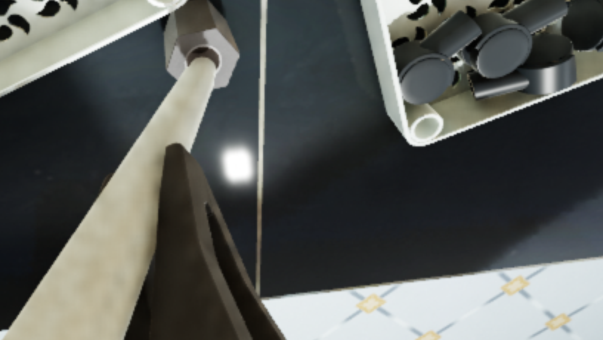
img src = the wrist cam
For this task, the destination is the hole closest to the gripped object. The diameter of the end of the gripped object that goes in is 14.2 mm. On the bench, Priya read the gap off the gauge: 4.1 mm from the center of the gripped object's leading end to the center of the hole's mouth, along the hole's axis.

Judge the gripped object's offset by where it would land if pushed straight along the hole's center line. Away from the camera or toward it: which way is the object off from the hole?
away

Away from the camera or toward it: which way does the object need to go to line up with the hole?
toward

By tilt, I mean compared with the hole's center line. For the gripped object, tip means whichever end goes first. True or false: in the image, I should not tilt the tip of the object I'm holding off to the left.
False

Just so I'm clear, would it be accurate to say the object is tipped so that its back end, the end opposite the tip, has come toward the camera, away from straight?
Yes

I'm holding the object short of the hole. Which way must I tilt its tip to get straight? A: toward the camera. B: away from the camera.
A
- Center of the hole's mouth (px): (203, 62)
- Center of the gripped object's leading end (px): (202, 70)
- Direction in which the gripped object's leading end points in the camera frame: [0.11, -0.35, 0.93]
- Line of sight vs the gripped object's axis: 16 degrees
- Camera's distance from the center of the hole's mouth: 21.5 cm
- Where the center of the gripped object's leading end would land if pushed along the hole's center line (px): (201, 66)
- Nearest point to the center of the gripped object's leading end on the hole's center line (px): (204, 66)
